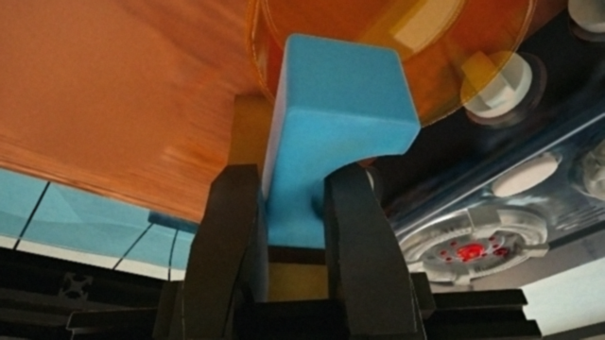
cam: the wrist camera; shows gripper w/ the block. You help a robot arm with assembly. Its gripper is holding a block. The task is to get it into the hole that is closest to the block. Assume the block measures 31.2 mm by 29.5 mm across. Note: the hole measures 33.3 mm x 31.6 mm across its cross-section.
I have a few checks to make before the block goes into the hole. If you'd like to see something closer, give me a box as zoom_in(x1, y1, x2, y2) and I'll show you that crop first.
zoom_in(140, 0, 440, 300)
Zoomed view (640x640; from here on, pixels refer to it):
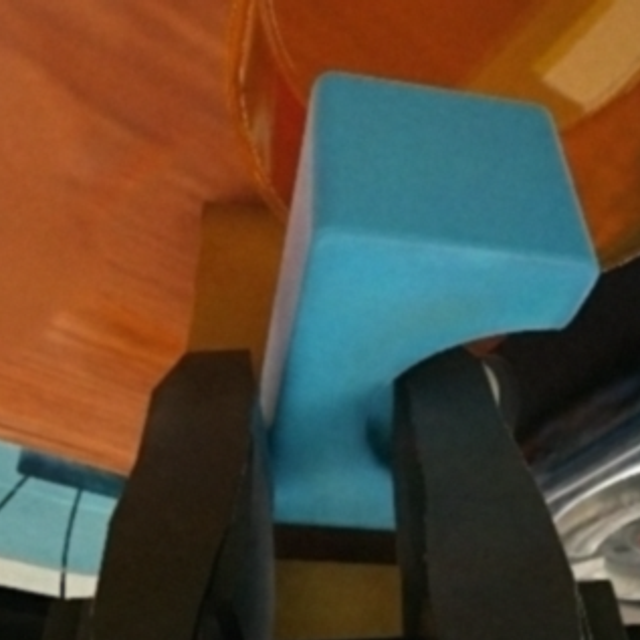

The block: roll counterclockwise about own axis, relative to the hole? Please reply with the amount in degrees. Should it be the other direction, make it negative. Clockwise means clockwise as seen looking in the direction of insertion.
-1

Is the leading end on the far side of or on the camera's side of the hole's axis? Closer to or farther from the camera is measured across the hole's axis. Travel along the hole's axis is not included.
far side

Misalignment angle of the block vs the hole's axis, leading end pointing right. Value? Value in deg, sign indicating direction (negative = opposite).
1

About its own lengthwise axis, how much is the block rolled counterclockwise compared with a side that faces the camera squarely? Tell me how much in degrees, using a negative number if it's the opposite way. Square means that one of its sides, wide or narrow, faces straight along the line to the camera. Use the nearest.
18
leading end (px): x=344, y=453
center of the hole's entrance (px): x=334, y=478
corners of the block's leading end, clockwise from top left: x=262, y=378, x=421, y=393, x=436, y=535, x=253, y=523
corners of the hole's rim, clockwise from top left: x=243, y=398, x=416, y=413, x=433, y=567, x=235, y=557
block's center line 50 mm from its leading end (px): x=418, y=250
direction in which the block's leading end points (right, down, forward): [-0.19, 0.61, 0.77]

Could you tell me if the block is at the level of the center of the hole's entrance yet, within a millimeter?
no
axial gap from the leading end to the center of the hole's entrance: 3.4 mm
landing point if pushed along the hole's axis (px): x=341, y=463
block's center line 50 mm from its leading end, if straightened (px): x=424, y=248
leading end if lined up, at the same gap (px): x=337, y=468
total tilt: 1°
